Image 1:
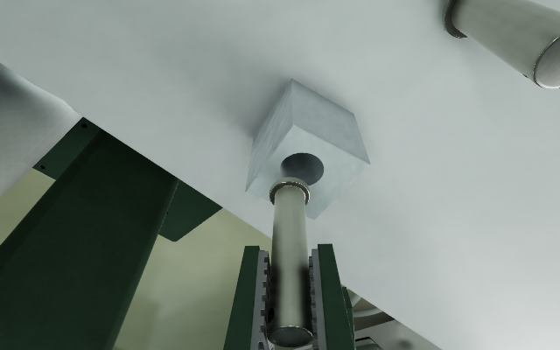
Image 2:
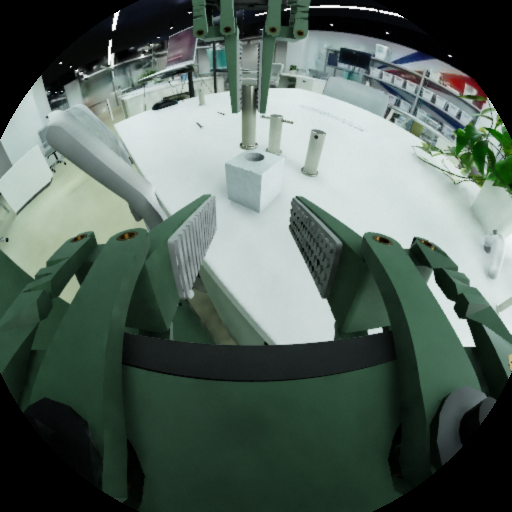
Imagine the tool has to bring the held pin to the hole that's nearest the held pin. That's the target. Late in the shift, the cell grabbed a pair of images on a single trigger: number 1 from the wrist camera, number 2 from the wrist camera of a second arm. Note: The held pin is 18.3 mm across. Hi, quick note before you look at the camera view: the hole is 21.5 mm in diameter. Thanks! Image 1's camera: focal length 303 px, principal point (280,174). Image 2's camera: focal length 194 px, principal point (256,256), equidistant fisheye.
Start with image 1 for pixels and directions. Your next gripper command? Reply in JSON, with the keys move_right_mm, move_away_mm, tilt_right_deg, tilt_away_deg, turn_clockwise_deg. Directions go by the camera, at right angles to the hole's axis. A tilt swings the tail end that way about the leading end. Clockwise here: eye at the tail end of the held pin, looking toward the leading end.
{"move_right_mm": 5.9, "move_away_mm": -2.1, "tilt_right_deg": 0, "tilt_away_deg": 3, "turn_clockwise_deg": 0}
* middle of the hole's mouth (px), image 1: (301,170)
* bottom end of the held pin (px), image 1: (289,192)
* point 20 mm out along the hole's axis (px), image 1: (303,200)
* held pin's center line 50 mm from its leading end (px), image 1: (289,293)
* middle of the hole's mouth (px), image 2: (254,156)
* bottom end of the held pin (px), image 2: (248,147)
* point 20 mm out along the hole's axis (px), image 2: (254,139)
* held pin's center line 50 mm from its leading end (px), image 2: (249,99)
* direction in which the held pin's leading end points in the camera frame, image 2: [-0.02, 0.61, 0.80]
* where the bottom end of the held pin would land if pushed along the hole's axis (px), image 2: (248,157)
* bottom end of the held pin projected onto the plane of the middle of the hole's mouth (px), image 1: (289,174)
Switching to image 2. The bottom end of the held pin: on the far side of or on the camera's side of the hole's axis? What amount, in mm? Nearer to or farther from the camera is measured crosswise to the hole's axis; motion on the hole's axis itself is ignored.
camera's side, 2.0 mm
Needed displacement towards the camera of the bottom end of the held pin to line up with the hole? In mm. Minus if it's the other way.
-2.0
